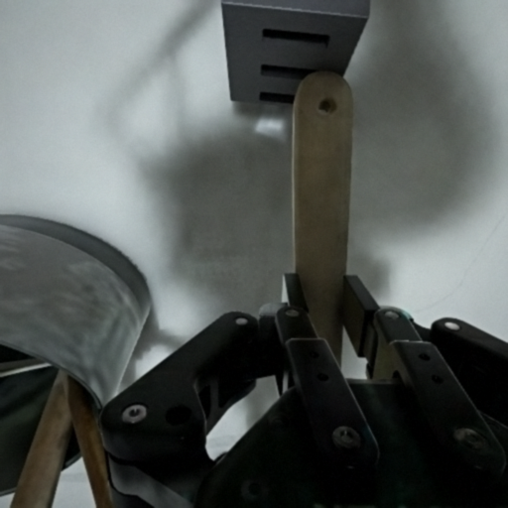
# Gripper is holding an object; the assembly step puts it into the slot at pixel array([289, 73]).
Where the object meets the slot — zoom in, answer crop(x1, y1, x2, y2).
crop(200, 30, 420, 250)
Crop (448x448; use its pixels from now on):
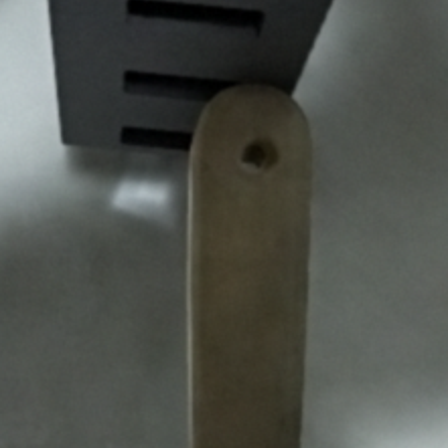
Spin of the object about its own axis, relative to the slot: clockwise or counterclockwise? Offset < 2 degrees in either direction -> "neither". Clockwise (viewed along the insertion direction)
neither
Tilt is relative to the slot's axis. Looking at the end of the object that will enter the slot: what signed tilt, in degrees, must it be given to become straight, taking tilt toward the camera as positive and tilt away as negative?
-4°
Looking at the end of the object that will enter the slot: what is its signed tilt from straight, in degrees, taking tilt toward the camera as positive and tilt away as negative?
4°
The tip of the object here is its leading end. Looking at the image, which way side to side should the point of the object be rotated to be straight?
Right
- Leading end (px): (251,91)
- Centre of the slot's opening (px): (181,88)
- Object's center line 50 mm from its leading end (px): (247,292)
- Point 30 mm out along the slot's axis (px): (170,201)
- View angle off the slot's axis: 55 degrees
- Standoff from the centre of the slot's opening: 0.11 cm
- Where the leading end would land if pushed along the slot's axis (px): (251,87)
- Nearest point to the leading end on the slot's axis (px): (181,92)
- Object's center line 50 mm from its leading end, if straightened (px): (235,287)
